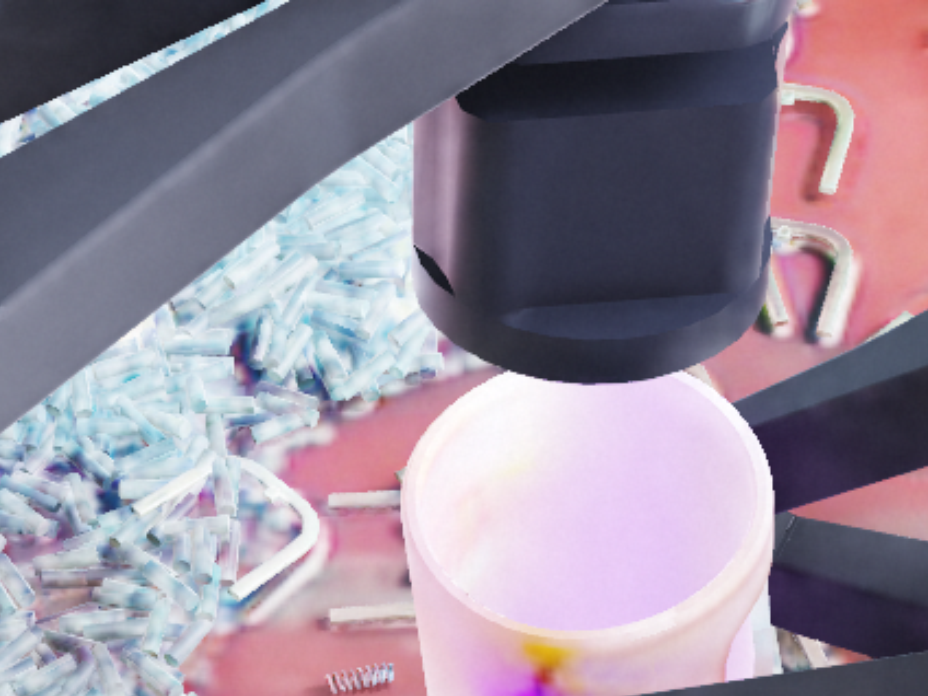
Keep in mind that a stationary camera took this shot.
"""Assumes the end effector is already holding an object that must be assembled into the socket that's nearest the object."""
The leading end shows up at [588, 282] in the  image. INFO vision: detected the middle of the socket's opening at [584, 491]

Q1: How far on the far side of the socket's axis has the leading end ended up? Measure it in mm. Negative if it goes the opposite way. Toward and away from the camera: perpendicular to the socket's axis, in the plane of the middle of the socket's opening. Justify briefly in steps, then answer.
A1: Leading end at [588, 282], socket at [584, 491]
Gap along the axis ≈ 27.6 mm
Pushed straight in, it lands at [602, 498]
Its miss has a component of 7.5 px to the near side
Scale that way ≈ 9.46 px/mm
Offset = 7.5 / 9.46 = 0.8 mm
=> -0.8

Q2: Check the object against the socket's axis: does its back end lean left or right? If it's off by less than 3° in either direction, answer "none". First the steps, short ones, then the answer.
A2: Leading end at [588, 282]
20 mm back along its center line: [600, 63]
If it were straight, that would be at [575, 102]
The difference has a component of 27.8 px right
At about 13.84 px/mm, that's 27.8 / 13.84 = 2.0 mm
Its back end leans asin(2.0 / 20) = 6° that way, so its leading end points left
=> Right

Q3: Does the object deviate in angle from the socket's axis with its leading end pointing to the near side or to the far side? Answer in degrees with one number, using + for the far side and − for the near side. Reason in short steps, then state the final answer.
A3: Leading end at [588, 282]
20 mm back along its center line: [600, 63]
If it were straight, that would be at [575, 102]
The difference has a component of 42.0 px to the far side
At about 9.93 px/mm, that's 42.0 / 9.93 = 4.2 mm
Its back end leans asin(4.2 / 20) = 12° that way, so its leading end points to the near side
=> -12
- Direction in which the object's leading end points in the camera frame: [0.05, 0.74, 0.68]
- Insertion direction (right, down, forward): [0.16, 0.57, 0.81]
